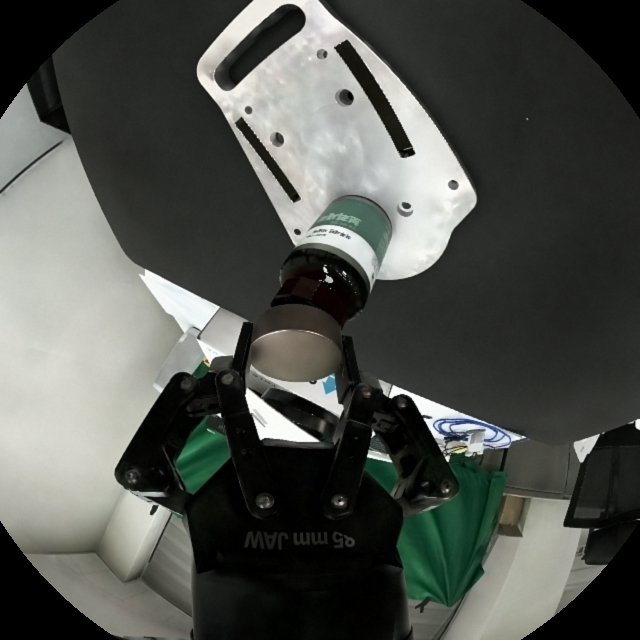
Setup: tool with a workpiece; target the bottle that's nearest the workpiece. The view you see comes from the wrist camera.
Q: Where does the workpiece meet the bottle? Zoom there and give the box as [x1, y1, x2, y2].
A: [200, 250, 360, 410]
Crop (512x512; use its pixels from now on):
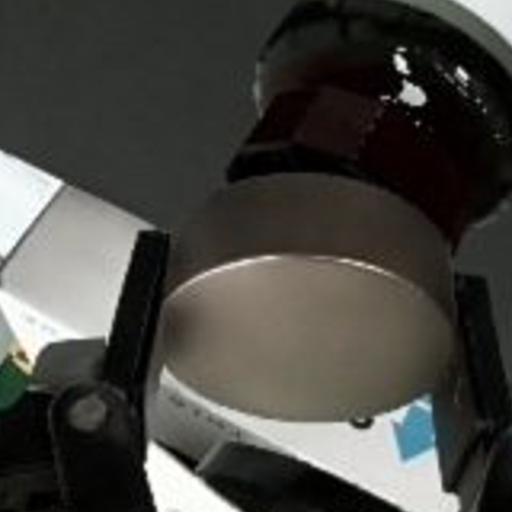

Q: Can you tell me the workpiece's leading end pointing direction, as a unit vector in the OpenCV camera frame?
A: [-0.01, -0.75, 0.66]

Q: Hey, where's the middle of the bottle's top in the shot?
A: [332, 226]

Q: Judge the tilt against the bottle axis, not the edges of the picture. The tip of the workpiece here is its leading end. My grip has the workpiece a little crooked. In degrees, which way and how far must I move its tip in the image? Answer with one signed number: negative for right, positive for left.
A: -20°

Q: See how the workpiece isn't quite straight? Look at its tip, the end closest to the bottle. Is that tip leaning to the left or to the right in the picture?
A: Left

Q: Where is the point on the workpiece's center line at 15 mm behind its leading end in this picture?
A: [304, 339]

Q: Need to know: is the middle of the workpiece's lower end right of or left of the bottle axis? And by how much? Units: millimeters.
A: 0 mm

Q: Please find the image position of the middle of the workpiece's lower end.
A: [308, 273]

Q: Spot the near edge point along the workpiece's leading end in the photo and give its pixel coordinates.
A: [345, 176]

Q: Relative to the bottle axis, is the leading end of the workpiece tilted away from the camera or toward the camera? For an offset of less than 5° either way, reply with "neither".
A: Away

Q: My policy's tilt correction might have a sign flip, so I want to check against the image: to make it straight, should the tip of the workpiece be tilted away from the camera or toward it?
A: The tip should be tilted toward the camera.

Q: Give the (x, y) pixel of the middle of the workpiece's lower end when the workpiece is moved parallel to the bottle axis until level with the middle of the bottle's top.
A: [334, 225]

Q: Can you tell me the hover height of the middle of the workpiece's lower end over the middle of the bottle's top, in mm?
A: 12 mm
